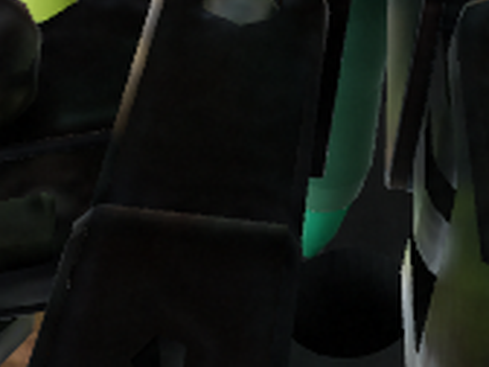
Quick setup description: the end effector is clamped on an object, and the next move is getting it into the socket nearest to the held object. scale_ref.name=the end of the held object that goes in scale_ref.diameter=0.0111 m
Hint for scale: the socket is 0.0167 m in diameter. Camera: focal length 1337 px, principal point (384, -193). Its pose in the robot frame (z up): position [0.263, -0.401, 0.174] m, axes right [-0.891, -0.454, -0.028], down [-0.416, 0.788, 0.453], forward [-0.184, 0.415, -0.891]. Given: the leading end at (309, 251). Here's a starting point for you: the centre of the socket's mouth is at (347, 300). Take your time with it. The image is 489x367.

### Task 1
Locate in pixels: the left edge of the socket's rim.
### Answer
(277, 305)
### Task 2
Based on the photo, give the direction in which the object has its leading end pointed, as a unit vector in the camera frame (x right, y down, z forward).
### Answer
[-0.14, 0.85, 0.51]
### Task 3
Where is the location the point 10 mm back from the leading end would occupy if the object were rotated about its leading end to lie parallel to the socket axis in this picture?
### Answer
(305, 189)
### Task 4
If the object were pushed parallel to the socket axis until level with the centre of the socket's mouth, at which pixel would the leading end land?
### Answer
(309, 266)
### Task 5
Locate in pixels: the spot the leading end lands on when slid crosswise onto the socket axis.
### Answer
(347, 285)
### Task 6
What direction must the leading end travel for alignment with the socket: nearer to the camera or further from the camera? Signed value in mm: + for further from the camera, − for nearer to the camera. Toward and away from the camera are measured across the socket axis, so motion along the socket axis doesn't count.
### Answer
-5.8
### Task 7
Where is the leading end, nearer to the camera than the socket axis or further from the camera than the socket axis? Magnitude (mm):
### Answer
further, 5.8 mm
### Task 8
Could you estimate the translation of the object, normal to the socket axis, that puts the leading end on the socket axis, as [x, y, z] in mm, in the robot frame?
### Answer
[-4.4, -2.3, 5.3]
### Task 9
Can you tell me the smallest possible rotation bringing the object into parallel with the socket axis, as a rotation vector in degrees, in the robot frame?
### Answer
[4, 2, 9]
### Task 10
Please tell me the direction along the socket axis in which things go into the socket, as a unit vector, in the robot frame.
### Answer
[-0.47, 0.89, 0.00]
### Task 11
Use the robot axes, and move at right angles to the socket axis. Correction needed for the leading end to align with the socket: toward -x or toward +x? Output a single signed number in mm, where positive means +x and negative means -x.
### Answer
-4.4
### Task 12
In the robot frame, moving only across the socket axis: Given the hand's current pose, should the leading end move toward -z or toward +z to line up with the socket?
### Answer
+z
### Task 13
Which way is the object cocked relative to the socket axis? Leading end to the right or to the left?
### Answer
left
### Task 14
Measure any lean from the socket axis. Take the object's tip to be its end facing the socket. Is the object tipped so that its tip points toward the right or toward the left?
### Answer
Its tip points toward the left.
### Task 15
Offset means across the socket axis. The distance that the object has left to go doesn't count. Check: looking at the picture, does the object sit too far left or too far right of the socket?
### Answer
Too far left
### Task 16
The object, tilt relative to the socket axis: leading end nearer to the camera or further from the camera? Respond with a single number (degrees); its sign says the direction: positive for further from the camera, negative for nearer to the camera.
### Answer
5
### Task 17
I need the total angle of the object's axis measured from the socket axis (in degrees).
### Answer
10 deg
